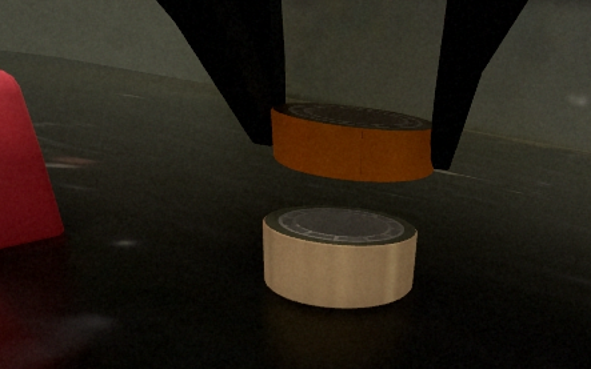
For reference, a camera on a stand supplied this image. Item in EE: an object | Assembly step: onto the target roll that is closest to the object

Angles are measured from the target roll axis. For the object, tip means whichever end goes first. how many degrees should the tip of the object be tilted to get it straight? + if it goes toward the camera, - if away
+4°
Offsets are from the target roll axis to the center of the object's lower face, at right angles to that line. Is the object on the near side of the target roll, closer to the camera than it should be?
No
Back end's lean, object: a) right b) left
b
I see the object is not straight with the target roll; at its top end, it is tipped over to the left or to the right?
It is tipped to the left.
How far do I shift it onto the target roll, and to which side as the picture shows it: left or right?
3.0 mm to the left
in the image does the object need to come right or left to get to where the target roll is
left
